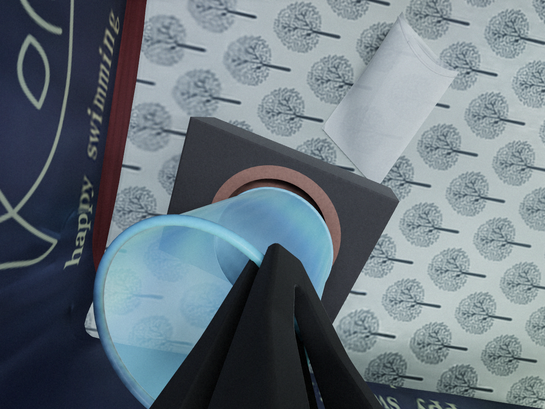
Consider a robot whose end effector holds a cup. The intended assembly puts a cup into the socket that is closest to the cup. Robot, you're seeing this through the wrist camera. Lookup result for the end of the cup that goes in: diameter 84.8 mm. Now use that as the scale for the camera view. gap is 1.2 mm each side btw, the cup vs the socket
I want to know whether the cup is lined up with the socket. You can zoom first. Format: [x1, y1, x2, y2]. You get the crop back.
[100, 89, 420, 409]
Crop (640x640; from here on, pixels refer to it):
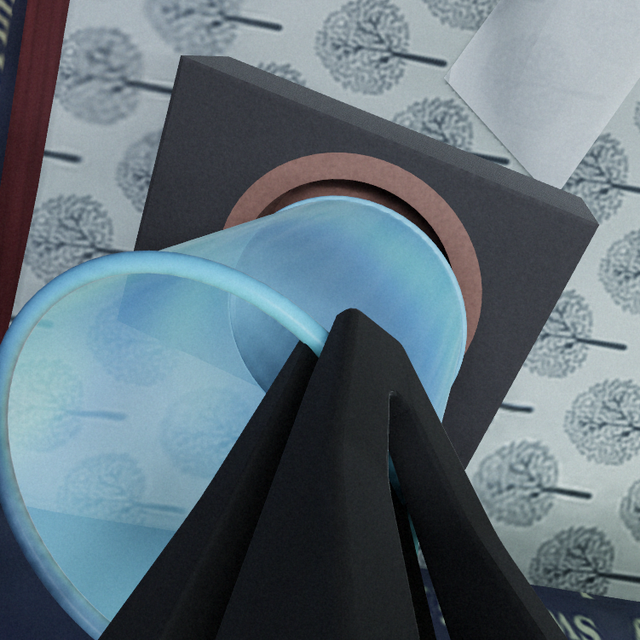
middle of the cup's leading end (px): (340, 318)
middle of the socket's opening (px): (342, 288)
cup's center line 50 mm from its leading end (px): (280, 381)
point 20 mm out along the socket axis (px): (328, 308)
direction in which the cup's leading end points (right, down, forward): [0.31, -0.19, 0.93]
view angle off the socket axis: 26 degrees
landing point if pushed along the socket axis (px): (359, 287)

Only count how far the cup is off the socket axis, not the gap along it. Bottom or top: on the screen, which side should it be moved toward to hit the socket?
bottom

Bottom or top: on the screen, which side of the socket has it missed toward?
top

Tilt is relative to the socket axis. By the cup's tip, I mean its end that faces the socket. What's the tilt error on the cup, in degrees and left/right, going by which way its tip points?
4° right

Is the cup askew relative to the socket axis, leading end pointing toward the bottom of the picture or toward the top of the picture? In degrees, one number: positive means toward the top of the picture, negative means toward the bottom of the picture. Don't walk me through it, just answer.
-5
